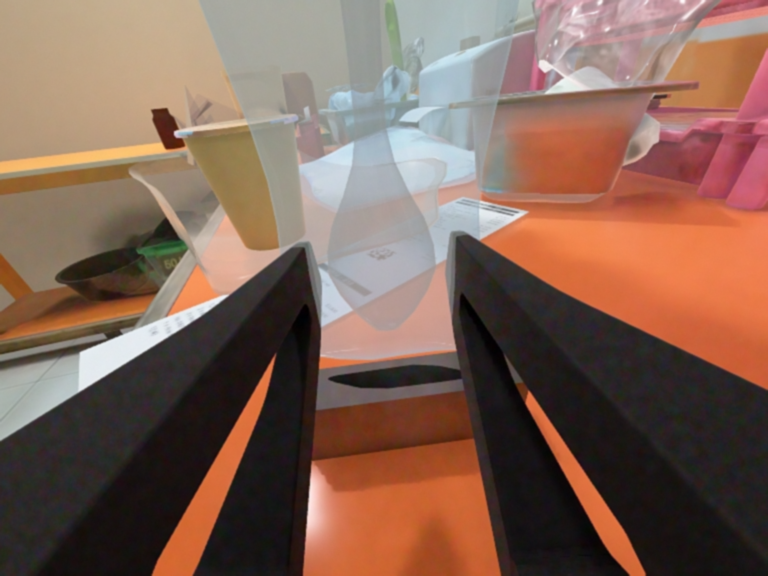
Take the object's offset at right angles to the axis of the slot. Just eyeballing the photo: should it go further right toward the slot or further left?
It should go further right.
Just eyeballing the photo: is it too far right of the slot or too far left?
It's too far left.
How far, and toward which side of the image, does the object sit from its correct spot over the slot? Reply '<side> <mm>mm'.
left 3.1mm
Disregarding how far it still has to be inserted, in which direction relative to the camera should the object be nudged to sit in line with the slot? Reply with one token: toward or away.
away
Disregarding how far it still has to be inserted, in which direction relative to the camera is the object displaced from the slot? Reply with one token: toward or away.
toward
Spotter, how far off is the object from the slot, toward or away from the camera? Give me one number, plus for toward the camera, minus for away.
+11.0 mm
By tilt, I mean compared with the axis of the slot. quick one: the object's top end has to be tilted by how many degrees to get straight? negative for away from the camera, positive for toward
+3°
